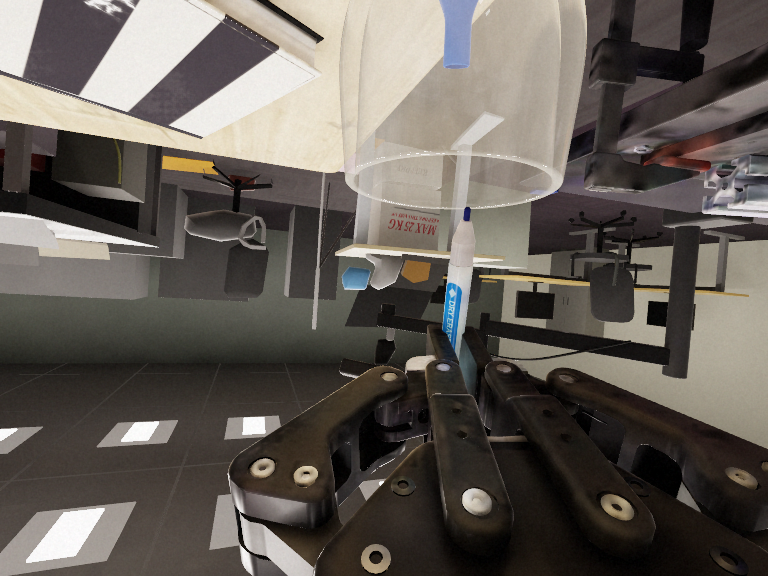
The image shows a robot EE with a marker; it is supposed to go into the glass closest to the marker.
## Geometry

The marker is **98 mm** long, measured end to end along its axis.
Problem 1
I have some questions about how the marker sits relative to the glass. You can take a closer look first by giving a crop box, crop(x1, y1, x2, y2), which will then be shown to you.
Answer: crop(230, 20, 700, 490)
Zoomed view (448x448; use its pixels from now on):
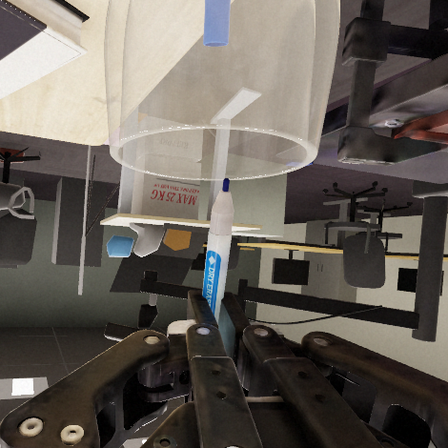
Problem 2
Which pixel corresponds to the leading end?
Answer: (226, 178)
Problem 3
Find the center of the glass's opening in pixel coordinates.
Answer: (208, 160)
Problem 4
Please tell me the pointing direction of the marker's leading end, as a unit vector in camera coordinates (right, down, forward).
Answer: [0.01, -0.89, -0.45]
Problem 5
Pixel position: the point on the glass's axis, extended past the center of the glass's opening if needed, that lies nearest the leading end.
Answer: (207, 179)
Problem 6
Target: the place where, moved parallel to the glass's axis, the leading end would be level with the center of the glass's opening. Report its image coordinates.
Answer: (227, 158)
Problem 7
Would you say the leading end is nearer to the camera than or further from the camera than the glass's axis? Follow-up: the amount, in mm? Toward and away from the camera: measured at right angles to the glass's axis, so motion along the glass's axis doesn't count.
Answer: 3 mm nearer
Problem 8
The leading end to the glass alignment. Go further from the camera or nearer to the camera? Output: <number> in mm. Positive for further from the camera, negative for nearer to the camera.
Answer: 3
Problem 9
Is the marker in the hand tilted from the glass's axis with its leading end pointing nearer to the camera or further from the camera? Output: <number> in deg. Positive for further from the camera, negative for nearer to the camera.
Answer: -26
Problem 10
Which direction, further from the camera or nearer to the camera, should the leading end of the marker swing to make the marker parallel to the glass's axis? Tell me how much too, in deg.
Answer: 26 degrees further
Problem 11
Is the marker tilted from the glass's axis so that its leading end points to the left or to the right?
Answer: Right
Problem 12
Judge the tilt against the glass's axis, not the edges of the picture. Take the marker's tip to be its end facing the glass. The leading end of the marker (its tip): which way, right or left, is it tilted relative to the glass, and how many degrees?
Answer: Right, 3°
